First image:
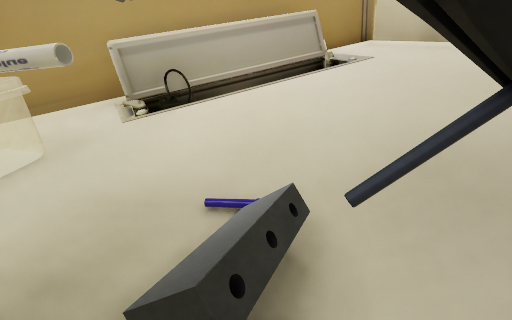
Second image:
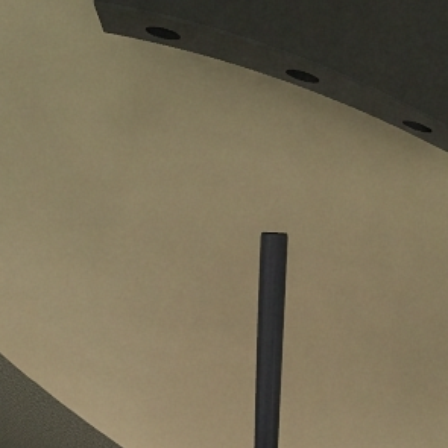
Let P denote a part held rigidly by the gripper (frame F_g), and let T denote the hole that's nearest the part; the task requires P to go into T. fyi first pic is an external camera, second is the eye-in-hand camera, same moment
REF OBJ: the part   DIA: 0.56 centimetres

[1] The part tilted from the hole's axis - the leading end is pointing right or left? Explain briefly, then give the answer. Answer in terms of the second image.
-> Leading end at (274, 232)
30 mm back along its center line: (268, 373)
If it were straight, that would be at (236, 365)
The difference has a component of 33.1 px right
At about 4.59 px/mm, that's 33.1 / 4.59 = 7.2 mm
Its tail end leans asin(7.2 / 30) = 14° that way, so its leading end points left
=> left

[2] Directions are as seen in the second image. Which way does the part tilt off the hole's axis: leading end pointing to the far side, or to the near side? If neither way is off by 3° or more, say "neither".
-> far side
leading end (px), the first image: (348, 201)
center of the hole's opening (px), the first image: (271, 239)
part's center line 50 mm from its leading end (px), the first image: (491, 107)
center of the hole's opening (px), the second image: (302, 76)
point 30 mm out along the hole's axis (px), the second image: (259, 215)
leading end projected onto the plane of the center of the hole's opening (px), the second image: (321, 82)
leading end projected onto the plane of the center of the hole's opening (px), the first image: (273, 232)

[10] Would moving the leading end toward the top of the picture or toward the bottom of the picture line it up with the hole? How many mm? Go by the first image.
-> down, 2.1 mm

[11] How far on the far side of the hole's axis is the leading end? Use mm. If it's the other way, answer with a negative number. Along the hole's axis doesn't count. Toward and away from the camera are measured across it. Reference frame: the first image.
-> +3.3
